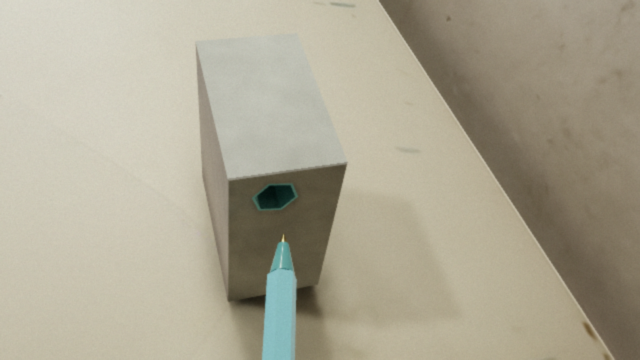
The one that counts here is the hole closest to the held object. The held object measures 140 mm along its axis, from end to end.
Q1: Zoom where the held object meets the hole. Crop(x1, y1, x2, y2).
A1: crop(170, 140, 390, 360)
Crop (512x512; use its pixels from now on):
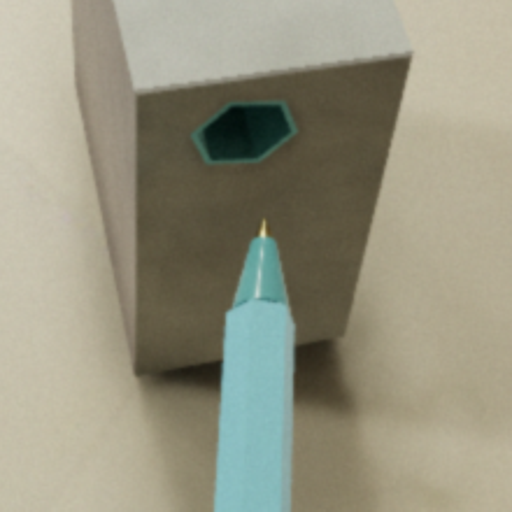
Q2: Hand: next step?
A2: Tilt the held object's back end 14° right and 7° away from the camera, pivoting on its leading end. Shift the held object 5.0 mm away from the camera. Then guide it straight in.
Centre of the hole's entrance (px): (245, 133)
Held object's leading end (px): (264, 220)
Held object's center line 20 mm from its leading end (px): (258, 364)
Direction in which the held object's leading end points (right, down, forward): [-0.01, -0.74, 0.68]
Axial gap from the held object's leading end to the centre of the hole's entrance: 16.5 mm
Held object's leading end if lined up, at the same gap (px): (275, 238)
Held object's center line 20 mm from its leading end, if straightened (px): (306, 367)
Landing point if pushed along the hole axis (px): (234, 112)
